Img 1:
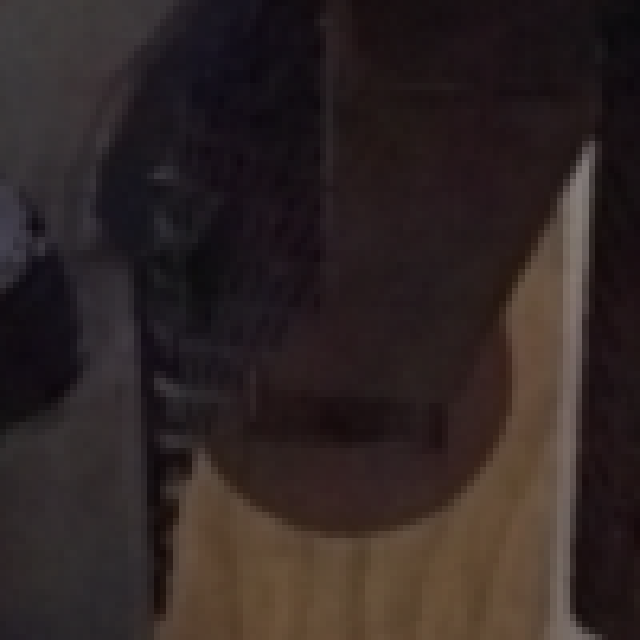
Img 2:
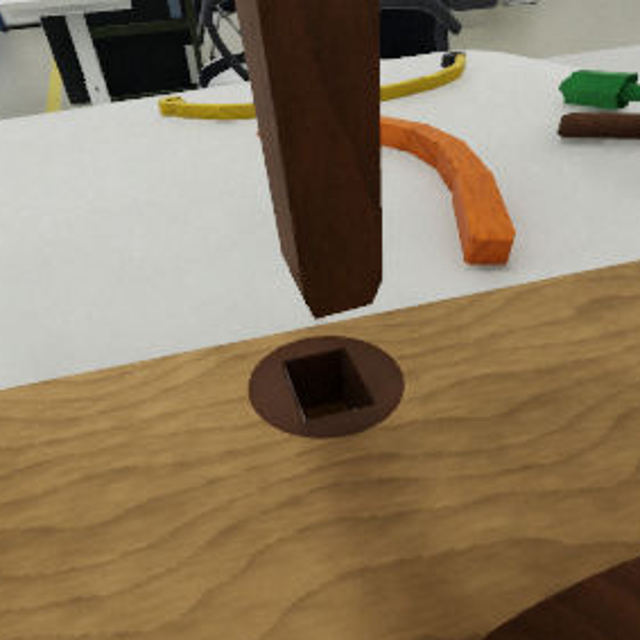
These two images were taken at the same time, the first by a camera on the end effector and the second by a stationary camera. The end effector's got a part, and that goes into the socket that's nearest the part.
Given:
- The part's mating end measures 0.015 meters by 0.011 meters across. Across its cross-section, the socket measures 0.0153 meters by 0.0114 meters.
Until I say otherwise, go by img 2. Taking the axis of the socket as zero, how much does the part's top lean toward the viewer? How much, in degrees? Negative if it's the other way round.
0

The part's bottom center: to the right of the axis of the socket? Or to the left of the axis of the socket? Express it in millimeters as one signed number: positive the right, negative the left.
1.5

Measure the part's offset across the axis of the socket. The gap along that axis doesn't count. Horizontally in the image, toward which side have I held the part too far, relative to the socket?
The right.

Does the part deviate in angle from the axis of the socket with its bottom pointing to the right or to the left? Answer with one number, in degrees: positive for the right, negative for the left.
4

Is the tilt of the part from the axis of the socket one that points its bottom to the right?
Yes

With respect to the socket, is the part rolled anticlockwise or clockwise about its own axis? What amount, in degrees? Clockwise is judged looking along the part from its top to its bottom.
0°
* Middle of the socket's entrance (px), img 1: [348, 370]
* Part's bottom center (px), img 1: [360, 342]
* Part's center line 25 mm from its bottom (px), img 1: [397, 238]
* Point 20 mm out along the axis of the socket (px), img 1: [367, 316]
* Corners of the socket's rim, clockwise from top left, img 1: [259, 294], [445, 309], [438, 448], [248, 433]
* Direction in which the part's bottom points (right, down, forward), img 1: [-0.10, 0.35, 0.93]
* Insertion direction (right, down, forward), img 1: [-0.07, 0.28, 0.96]
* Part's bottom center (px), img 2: [331, 292]
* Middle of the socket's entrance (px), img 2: [325, 381]
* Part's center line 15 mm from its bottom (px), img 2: [319, 183]
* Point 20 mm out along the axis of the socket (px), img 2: [320, 276]
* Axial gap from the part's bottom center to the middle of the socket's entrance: 17.3 mm
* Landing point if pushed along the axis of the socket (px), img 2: [333, 380]
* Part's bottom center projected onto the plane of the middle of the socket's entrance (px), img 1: [344, 388]

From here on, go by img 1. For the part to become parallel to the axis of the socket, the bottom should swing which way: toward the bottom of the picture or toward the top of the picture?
Up

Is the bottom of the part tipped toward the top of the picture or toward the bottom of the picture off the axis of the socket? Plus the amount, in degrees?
4° down
